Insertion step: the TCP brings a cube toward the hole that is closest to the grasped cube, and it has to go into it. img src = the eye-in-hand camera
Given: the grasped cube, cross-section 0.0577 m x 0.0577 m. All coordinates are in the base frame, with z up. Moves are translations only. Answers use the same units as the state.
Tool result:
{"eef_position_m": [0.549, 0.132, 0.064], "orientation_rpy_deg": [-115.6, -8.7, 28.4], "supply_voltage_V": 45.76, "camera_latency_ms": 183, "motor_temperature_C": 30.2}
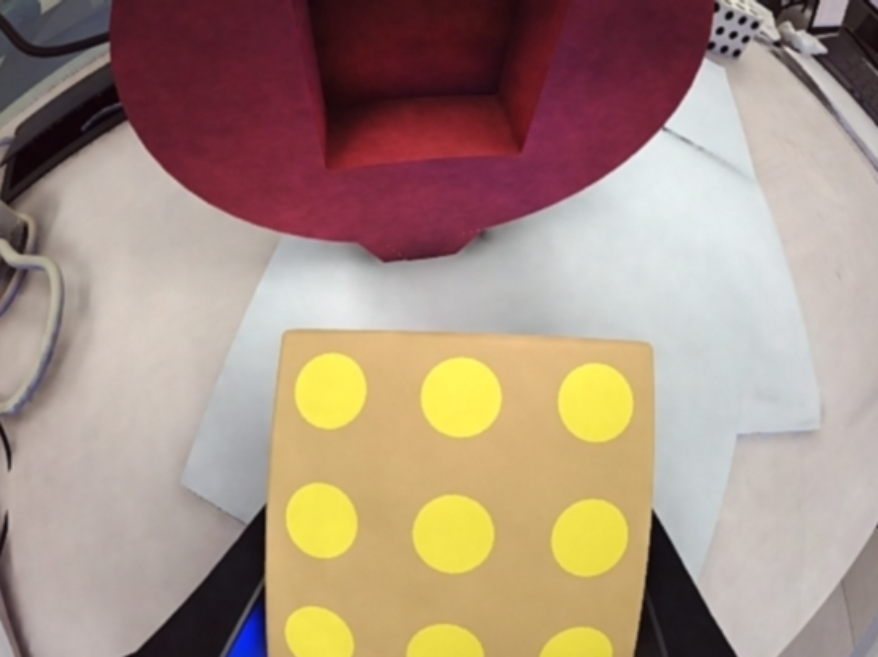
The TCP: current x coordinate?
0.549 m
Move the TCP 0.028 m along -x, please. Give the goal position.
[0.521, 0.132, 0.064]
